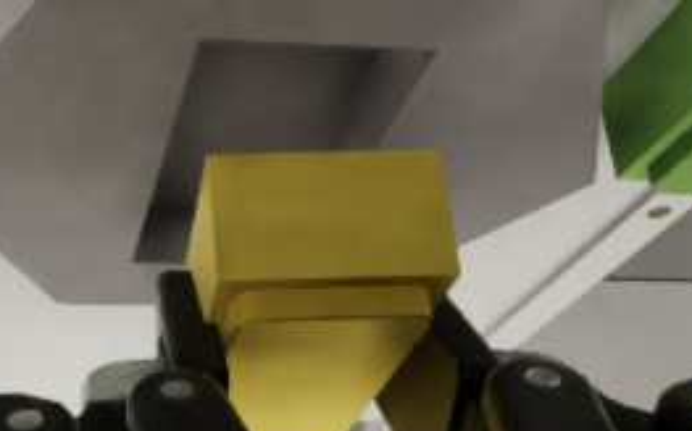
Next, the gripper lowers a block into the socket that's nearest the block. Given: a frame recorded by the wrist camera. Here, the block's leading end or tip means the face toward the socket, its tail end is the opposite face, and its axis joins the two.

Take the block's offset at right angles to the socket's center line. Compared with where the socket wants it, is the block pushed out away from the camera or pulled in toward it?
Pulled in
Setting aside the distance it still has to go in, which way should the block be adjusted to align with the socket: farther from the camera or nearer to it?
Farther
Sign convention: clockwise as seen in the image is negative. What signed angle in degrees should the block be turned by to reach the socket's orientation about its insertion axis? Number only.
-5.7
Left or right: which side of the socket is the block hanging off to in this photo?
right
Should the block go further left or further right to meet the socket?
left
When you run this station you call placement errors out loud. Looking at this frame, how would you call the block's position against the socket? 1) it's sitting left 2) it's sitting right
2
